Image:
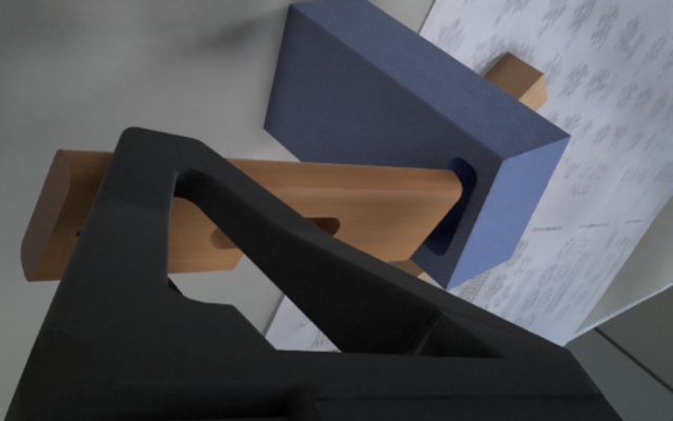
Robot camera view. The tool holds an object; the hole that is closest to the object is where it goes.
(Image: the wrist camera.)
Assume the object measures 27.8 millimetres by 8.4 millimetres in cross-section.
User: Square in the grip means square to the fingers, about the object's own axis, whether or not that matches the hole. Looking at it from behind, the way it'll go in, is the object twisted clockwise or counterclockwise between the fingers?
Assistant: clockwise
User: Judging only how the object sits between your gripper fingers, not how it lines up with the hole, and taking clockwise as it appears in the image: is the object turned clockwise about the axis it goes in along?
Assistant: Yes
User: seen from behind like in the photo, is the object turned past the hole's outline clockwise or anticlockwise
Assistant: clockwise
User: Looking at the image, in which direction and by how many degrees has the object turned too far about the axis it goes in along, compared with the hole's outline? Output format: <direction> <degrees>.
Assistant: clockwise 11
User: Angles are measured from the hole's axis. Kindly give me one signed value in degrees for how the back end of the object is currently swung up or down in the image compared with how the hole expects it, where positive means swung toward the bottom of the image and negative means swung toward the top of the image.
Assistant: -14°
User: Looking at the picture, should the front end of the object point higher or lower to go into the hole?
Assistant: higher
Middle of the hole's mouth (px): (447, 208)
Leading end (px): (424, 216)
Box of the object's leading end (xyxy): [391, 169, 461, 260]
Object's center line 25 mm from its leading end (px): (347, 216)
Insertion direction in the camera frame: [0.73, -0.26, 0.63]
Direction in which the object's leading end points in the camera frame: [0.76, 0.00, 0.65]
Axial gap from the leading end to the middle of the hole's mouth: 9 mm
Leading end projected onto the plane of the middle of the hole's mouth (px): (448, 207)
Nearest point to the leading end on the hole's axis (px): (424, 217)
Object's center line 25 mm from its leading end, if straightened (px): (351, 245)
